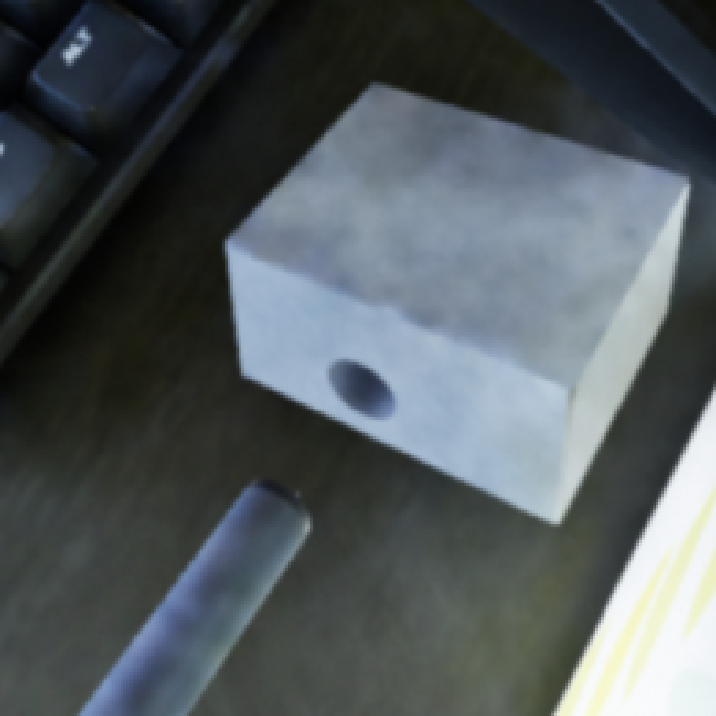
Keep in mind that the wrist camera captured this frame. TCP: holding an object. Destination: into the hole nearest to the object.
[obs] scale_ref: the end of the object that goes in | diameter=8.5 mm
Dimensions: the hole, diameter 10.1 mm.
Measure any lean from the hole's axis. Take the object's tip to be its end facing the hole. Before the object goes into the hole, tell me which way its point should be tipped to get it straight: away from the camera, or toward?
Toward
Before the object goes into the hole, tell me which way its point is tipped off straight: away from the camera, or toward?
Away
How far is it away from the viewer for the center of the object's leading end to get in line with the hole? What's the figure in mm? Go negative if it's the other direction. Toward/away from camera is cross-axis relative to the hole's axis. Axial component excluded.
+5
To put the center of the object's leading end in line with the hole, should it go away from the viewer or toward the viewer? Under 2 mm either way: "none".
Away
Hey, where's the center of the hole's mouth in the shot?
(361, 390)
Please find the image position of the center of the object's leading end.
(289, 492)
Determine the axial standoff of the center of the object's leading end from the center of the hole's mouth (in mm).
21
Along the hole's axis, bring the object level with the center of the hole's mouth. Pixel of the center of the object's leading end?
(375, 372)
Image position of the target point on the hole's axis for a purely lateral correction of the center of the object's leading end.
(276, 508)
